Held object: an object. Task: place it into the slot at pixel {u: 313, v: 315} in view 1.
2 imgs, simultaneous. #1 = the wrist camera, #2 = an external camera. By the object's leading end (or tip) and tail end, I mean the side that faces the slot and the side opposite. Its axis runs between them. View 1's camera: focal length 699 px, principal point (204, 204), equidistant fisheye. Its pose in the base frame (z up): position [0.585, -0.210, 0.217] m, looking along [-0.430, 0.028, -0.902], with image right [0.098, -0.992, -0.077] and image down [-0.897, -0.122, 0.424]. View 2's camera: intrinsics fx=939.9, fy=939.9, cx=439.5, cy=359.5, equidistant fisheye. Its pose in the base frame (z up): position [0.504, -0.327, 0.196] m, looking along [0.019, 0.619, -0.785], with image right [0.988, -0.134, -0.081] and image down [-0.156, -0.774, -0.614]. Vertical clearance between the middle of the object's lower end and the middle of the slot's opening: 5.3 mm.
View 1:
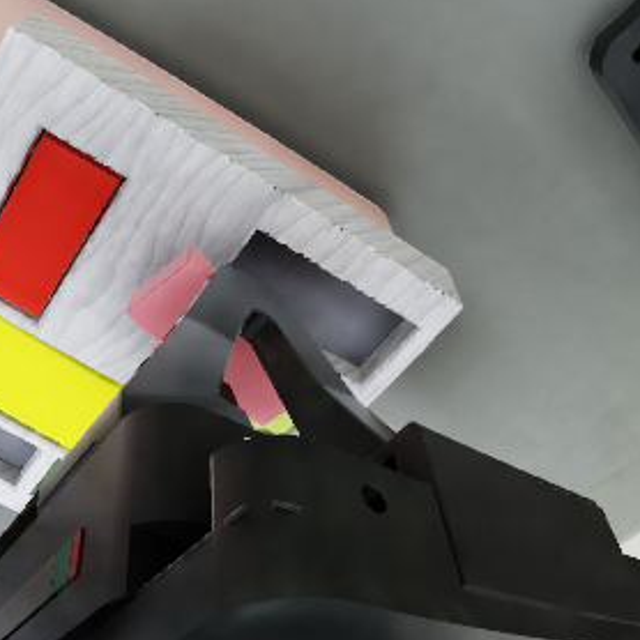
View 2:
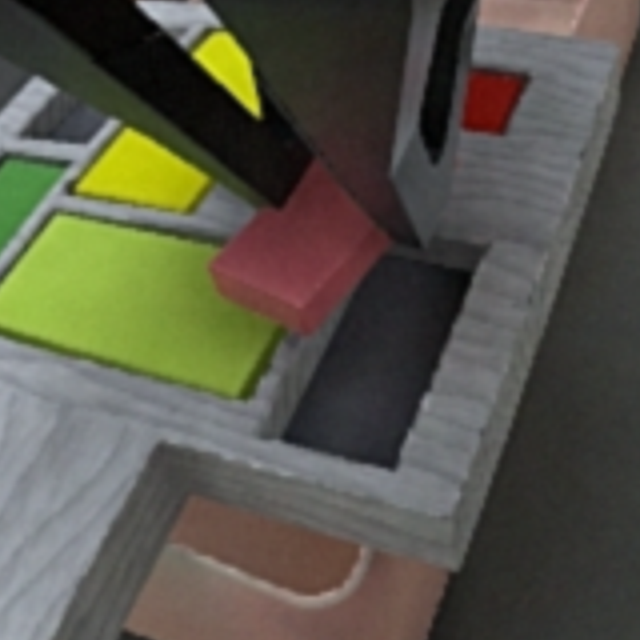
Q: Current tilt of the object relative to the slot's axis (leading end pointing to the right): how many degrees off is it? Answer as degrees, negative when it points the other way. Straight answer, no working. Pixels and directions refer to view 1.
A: -0.2
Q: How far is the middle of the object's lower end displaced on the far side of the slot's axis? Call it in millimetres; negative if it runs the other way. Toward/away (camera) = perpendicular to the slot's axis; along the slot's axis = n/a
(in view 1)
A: +1
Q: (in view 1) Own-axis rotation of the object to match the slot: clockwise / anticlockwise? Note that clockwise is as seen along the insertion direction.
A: Anticlockwise
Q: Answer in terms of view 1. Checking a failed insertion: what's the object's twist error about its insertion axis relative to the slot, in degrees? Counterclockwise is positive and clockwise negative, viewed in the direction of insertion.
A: -13.8°
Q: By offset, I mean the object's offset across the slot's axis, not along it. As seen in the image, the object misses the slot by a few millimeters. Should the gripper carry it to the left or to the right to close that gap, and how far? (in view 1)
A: To the right, 19 mm
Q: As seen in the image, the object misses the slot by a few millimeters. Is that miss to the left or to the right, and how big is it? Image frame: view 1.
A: To the left, 19 mm
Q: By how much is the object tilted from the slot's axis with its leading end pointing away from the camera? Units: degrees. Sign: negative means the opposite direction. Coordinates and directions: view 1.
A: -0.7
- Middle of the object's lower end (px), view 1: (229, 332)
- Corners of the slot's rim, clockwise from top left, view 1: (256, 227), (420, 327), (361, 389), (201, 300)
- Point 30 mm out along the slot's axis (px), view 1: (321, 402)
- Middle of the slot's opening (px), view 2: (378, 331)
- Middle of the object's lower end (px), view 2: (343, 228)
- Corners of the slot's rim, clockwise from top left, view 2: (367, 219), (490, 240), (394, 470), (253, 434)
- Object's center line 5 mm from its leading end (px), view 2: (338, 206)
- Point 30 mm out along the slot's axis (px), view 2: (349, 185)
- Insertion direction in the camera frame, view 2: [0.08, 0.61, 0.79]
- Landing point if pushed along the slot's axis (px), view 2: (348, 251)
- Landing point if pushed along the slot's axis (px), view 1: (230, 318)
